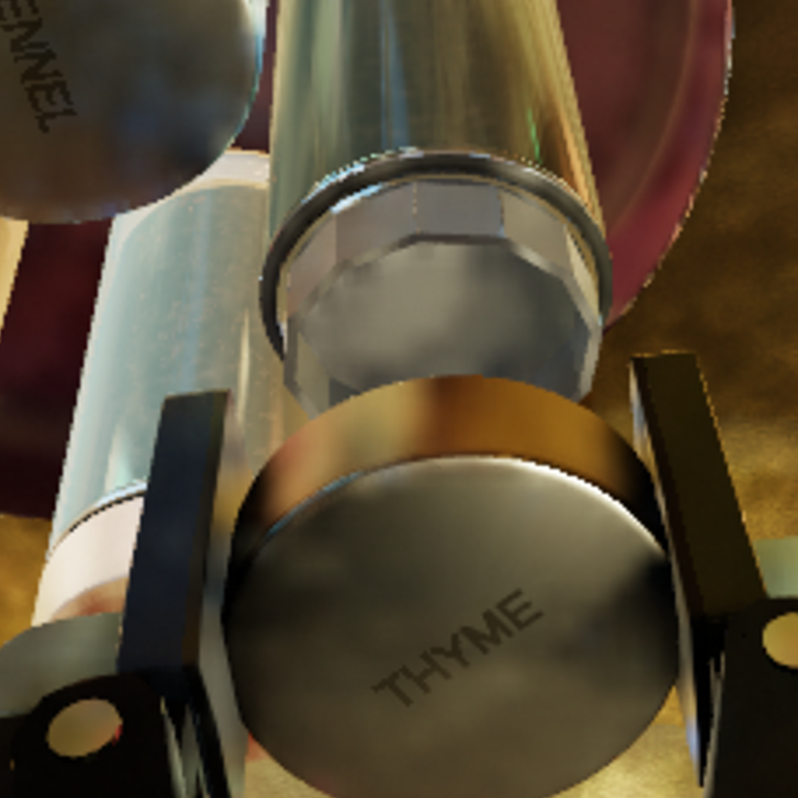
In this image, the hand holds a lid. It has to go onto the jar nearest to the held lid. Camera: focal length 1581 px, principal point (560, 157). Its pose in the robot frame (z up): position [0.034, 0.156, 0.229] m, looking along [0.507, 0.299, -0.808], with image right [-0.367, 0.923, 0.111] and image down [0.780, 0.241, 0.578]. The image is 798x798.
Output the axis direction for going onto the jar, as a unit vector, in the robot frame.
[0.00, 0.00, -1.00]
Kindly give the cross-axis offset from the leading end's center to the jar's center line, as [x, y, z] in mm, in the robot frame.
[2.0, 1.5, 0.0]
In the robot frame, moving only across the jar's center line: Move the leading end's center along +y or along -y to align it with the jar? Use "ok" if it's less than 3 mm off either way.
ok
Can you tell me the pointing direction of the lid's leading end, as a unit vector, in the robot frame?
[0.17, 0.07, -0.98]
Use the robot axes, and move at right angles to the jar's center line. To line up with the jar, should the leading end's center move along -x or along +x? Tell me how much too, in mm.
+x, 2.0 mm
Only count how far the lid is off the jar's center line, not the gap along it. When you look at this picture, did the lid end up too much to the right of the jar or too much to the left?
left
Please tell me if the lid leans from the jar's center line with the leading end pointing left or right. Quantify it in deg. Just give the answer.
0°
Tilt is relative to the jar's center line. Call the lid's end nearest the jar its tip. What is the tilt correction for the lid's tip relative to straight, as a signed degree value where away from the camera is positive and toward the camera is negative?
-11°
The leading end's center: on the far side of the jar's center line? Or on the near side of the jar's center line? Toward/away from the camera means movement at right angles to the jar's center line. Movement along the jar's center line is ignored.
near side
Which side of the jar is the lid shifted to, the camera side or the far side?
The camera side, 2.5 mm.
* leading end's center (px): (452, 559)
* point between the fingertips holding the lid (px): (445, 438)
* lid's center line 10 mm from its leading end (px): (456, 628)
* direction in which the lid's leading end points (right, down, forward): [-0.11, -0.41, 0.90]
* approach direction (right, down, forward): [-0.11, -0.58, 0.81]
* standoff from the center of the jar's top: 32.2 mm
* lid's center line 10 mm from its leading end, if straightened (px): (458, 643)
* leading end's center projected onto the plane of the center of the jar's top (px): (436, 341)
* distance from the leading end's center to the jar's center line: 2.5 mm
